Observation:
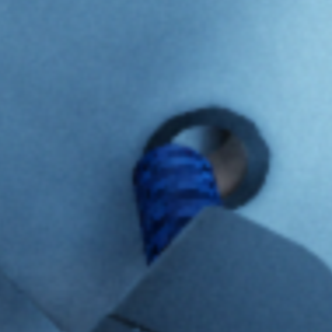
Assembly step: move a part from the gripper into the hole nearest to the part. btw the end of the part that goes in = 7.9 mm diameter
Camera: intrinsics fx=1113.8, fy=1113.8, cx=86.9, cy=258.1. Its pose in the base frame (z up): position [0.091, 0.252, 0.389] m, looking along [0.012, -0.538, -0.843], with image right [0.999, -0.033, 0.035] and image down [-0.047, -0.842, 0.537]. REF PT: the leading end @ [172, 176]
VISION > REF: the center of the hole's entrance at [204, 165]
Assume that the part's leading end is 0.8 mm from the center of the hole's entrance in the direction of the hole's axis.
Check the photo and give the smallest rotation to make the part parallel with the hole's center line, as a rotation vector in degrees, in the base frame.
[-9, -2, 0]

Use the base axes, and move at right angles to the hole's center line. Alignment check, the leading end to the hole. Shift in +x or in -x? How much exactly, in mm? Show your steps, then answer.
Move right ≈ 3.3 mm, along [0.98, 0.22, 0.00]
Move away from the camera ≈ 0.2 mm, along [0.22, -0.98, 0.00]
x: 3.3 × 0.98 + 0.2 × 0.22 = 3.3 mm
Answer: +x, 3.3 mm

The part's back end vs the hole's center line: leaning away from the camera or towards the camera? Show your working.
If it were straight, the part would be seen about 29° from end-on
It's seen about 38° from end-on
Its back end leans 38 - 29 = 9° away from the camera, so its leading end points towards the camera
Answer: away

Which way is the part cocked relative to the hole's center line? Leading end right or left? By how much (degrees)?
0 degrees
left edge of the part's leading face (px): [133, 185]
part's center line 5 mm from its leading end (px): [179, 207]
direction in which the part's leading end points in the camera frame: [-0.07, -0.65, 0.75]
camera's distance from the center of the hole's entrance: 11.1 cm
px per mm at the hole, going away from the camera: 8.9
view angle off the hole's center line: 29 degrees
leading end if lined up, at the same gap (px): [205, 169]
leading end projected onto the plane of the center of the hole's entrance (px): [171, 172]
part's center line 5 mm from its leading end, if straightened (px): [177, 201]
